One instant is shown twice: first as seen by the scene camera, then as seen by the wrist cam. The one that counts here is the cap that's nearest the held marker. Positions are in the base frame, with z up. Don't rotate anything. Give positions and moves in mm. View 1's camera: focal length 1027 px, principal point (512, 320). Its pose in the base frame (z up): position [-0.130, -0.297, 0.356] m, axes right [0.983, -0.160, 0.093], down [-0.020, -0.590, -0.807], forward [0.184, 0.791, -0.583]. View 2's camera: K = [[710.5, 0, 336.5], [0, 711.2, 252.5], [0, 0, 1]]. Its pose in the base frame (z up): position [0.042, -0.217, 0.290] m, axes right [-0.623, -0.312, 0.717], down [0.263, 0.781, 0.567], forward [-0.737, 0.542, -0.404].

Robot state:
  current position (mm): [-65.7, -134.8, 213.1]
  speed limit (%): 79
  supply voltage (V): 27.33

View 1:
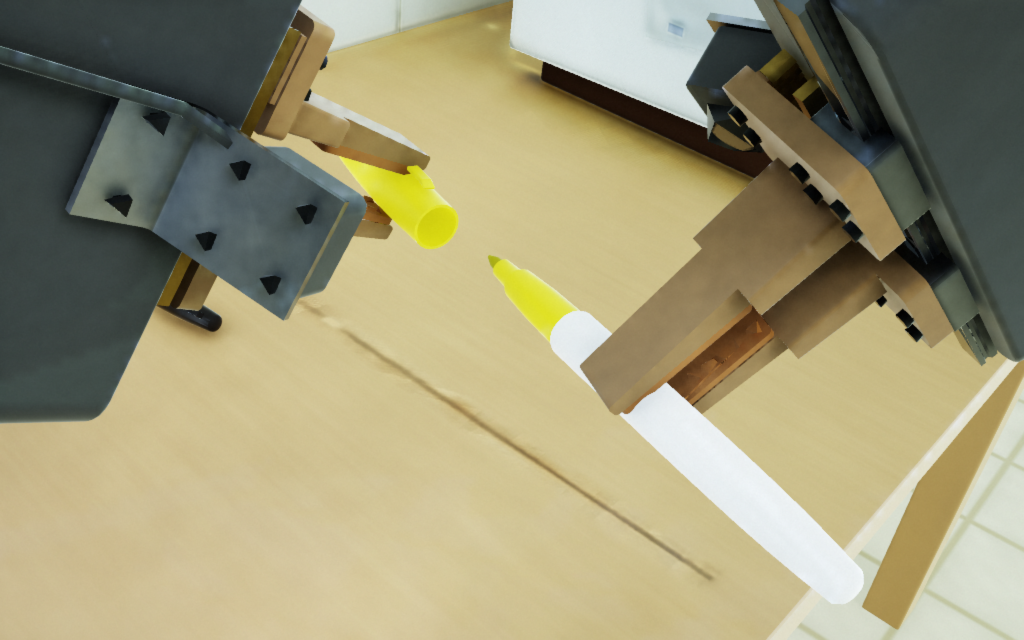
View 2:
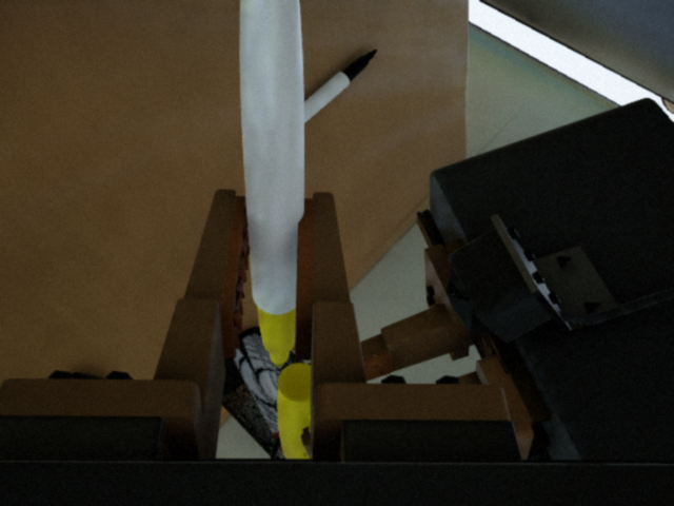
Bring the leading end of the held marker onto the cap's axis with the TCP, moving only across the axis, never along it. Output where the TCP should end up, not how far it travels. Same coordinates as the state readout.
[-71.9, -137.3, 214.8]

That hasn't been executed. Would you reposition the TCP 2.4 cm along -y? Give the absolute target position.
[-65.7, -158.8, 213.1]
